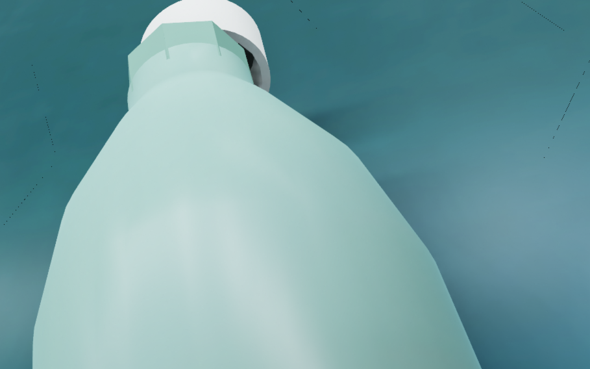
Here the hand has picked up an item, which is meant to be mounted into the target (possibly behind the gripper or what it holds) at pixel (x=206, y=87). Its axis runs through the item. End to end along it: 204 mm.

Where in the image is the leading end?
(185,72)

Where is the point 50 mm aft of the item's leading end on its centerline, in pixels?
(223,264)

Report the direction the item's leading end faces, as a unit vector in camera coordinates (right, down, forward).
[-0.11, -0.78, 0.61]

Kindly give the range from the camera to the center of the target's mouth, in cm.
17.0 cm

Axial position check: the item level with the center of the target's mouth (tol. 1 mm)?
No

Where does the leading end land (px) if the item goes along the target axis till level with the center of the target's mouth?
(180,33)

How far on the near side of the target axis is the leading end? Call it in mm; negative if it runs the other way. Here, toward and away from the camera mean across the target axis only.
+15.0

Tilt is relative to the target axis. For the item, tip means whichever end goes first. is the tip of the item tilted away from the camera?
no

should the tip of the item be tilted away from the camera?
yes

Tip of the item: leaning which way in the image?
Left

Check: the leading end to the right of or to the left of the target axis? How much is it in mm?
Left, 4.0 mm
